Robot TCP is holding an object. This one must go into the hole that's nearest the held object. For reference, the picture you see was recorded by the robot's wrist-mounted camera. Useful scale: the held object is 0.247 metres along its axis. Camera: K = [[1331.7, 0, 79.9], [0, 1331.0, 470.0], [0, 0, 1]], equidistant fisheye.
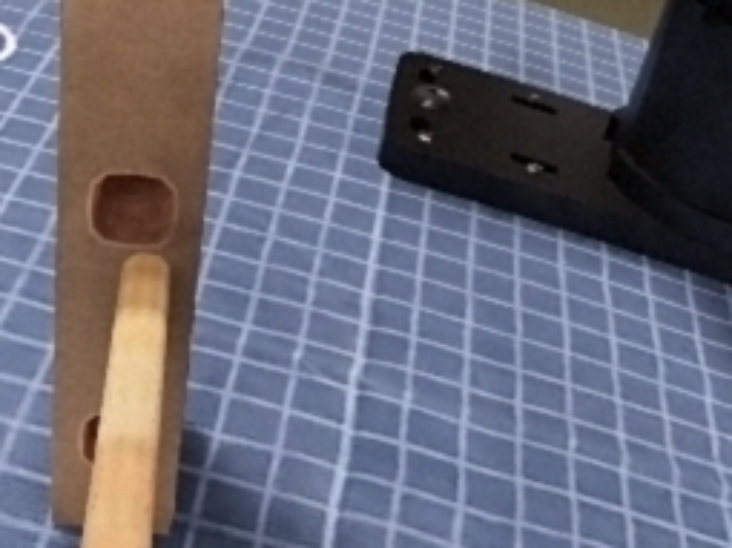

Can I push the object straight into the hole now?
No. Swing the object's tail end 12 degrees away from the camera, pivoting on its leading end. Shift the object 3 mm left. Then push it straight in.
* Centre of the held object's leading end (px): [146, 270]
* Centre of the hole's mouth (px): [132, 210]
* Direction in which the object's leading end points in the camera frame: [0.09, -0.53, 0.84]
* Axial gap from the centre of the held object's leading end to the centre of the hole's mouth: 16 mm
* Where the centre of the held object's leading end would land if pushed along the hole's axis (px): [154, 210]
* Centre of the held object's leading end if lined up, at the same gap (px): [123, 270]
